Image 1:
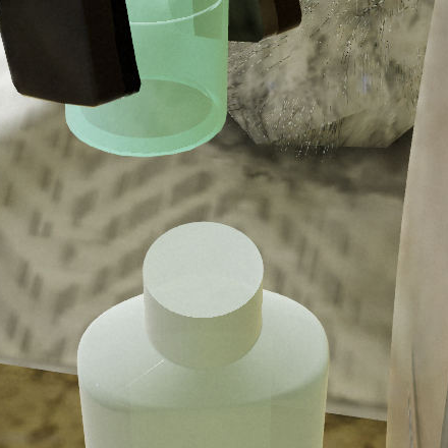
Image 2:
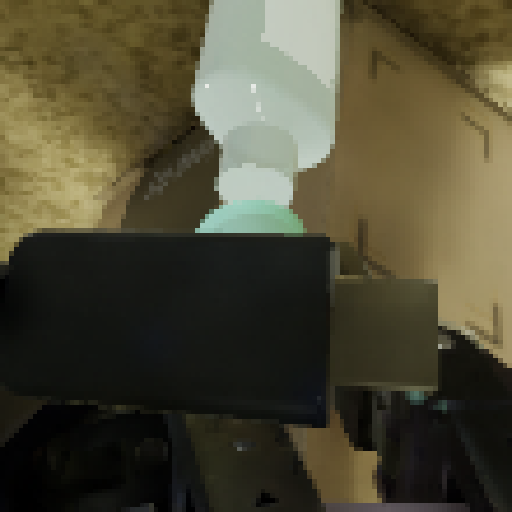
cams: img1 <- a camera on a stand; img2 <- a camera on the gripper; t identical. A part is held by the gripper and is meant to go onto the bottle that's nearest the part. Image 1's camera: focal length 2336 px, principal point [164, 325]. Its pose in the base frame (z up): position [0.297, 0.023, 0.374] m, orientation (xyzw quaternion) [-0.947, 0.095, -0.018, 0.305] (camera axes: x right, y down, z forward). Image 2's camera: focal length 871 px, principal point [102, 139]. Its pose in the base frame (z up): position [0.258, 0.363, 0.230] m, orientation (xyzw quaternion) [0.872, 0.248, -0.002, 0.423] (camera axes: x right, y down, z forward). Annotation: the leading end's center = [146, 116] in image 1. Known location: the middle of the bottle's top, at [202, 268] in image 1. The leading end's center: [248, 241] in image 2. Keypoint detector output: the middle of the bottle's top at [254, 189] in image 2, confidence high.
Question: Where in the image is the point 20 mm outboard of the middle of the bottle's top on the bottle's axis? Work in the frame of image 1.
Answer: [201, 182]

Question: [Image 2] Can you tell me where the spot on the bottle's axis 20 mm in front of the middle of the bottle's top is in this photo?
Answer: [245, 261]

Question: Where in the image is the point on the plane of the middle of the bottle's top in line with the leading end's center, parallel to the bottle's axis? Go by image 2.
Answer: [259, 156]

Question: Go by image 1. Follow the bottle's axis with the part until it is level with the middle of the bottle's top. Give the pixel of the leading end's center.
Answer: [151, 219]

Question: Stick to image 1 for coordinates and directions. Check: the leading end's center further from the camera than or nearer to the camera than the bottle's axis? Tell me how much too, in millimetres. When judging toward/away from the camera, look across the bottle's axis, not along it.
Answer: Further, 9.5 mm

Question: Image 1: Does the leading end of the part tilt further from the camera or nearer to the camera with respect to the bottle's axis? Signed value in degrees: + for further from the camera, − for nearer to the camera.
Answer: -19

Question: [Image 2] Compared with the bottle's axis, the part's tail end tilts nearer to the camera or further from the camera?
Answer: Nearer

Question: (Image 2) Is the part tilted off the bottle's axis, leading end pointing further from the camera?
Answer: Yes

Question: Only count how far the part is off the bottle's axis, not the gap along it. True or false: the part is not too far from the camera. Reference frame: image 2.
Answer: True

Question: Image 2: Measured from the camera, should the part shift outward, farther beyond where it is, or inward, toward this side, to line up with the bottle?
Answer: Outward
